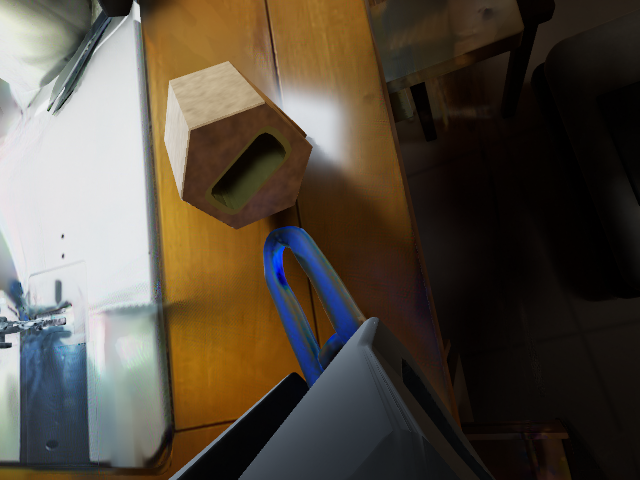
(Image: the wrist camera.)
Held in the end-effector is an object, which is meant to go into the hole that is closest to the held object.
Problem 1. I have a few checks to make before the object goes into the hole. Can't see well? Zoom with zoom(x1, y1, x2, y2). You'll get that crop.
zoom(90, 20, 480, 410)
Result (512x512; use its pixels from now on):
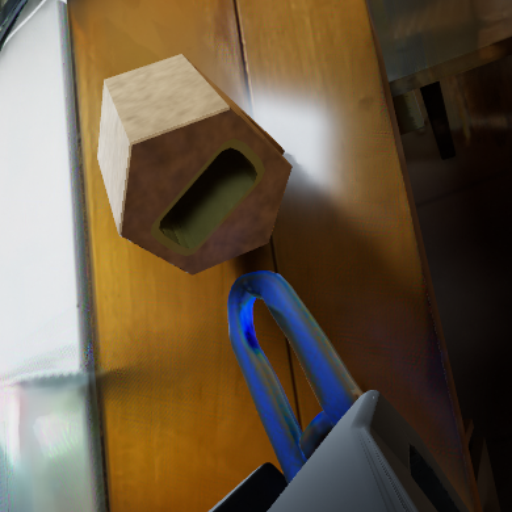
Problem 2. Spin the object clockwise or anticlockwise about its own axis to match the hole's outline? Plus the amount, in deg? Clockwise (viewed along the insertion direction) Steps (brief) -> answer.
Across its leading end, its midline runs from (233, 289) to (254, 270)
Matched to the hole, that would run from (233, 289) to (254, 270)
So it's rolled about 0°
=> 0°
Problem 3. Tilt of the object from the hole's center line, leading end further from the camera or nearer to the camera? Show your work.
If it were straight, the object would be seen about 42° from end-on
It's seen about 55° from end-on
Its tail end leans 55 - 42 = 13° further from the camera, so its leading end points nearer to the camera
=> Nearer
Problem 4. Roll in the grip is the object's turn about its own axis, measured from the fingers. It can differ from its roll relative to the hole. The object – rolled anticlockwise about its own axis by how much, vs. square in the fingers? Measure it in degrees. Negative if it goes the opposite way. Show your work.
Across its leading end, its midline runs from (233, 289) to (254, 270)
Square in the fingers, that would run from (233, 289) to (254, 270)
So it's rolled about 0°
=> 0
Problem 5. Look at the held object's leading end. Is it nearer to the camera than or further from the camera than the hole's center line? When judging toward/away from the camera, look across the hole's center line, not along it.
Further
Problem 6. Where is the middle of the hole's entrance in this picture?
(209, 200)
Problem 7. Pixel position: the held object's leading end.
(244, 280)
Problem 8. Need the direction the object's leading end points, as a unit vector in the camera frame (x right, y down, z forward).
[-0.43, -0.74, 0.52]
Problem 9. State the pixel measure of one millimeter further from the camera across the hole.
3.6
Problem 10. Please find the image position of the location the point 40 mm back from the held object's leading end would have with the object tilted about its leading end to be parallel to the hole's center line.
(308, 396)
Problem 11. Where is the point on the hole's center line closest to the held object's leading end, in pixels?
(221, 221)
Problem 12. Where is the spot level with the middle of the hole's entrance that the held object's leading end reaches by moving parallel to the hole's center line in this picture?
(232, 258)
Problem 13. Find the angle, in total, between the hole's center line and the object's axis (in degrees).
13°
